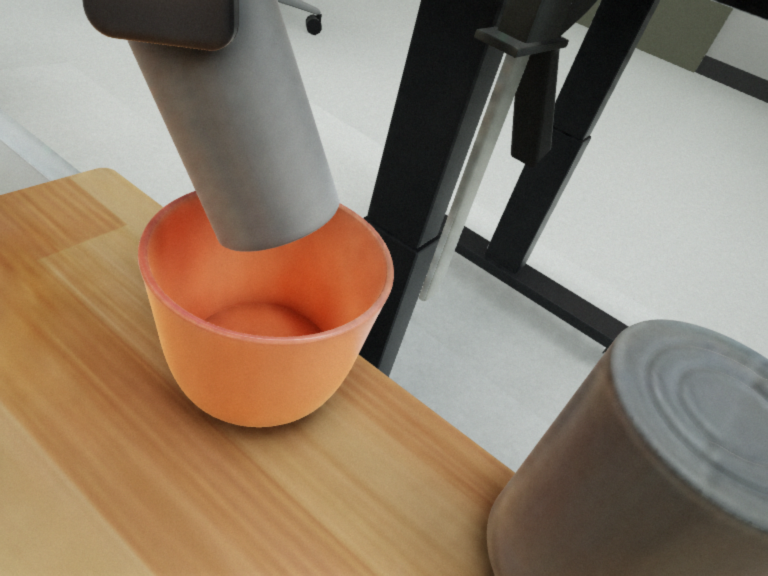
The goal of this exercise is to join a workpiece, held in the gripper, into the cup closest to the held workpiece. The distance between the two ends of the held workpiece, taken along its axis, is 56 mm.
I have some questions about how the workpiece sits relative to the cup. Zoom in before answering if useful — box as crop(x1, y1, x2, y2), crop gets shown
crop(70, 40, 520, 490)
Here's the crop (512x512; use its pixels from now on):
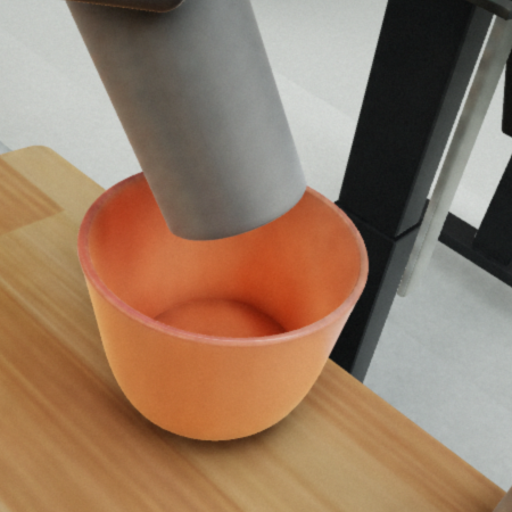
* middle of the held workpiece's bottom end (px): (238, 204)
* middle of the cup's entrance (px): (231, 238)
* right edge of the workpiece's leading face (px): (307, 186)
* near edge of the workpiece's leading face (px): (228, 239)
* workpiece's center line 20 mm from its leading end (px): (201, 106)
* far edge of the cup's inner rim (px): (240, 167)
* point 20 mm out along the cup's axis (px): (241, 154)
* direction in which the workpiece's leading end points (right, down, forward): [0.23, 0.82, 0.53]
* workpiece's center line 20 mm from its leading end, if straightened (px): (250, 112)
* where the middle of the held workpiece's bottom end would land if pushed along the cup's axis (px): (234, 239)
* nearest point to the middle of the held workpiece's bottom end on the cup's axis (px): (236, 203)
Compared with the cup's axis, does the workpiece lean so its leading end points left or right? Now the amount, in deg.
25° right
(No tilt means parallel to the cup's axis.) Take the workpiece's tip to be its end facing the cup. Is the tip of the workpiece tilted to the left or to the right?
The tip is tilted to the right.
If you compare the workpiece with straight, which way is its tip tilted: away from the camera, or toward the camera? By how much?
Toward the camera, 11 degrees
